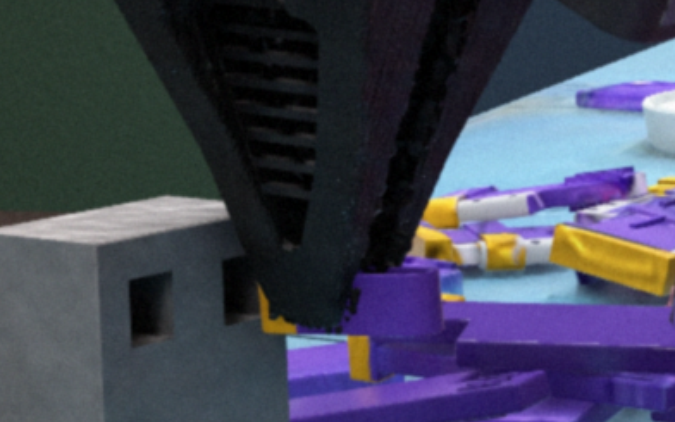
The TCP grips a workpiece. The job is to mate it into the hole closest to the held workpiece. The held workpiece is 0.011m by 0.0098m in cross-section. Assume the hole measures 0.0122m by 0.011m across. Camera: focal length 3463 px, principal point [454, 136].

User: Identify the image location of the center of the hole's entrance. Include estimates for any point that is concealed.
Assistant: [243, 288]
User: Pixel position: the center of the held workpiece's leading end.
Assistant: [266, 298]
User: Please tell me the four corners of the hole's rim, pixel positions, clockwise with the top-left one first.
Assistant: [221, 259], [262, 251], [265, 316], [224, 326]
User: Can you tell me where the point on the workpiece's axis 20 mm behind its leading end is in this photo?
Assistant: [348, 300]
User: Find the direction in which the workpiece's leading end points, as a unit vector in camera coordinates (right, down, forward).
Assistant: [-0.77, 0.01, 0.64]
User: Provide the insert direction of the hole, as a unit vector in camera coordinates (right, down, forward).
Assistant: [-0.78, -0.06, 0.63]
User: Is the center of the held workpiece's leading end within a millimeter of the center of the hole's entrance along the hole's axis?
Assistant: No
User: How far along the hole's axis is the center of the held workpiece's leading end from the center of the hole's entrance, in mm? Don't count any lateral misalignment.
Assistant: 3.4 mm
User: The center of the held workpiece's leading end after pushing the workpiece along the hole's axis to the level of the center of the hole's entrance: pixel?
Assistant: [252, 297]
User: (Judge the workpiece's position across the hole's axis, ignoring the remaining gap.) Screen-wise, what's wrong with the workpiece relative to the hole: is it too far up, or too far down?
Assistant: It's too far down on the screen.
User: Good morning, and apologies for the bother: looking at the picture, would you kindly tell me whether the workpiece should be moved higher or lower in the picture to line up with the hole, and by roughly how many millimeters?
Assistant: Higher, by 1.3 mm
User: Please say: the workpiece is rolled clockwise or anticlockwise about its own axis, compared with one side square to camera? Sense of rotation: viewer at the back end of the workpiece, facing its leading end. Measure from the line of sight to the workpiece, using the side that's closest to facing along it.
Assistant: Anticlockwise
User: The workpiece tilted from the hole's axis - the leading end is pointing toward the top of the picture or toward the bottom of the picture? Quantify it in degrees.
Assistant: 3.9° down
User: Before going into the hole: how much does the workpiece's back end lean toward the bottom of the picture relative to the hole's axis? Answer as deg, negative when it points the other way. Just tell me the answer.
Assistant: -3.9
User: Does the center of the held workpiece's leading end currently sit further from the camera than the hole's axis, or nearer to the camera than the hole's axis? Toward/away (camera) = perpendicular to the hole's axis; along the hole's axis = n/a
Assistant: Further
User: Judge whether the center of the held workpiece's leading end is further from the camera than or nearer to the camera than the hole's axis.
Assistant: Further
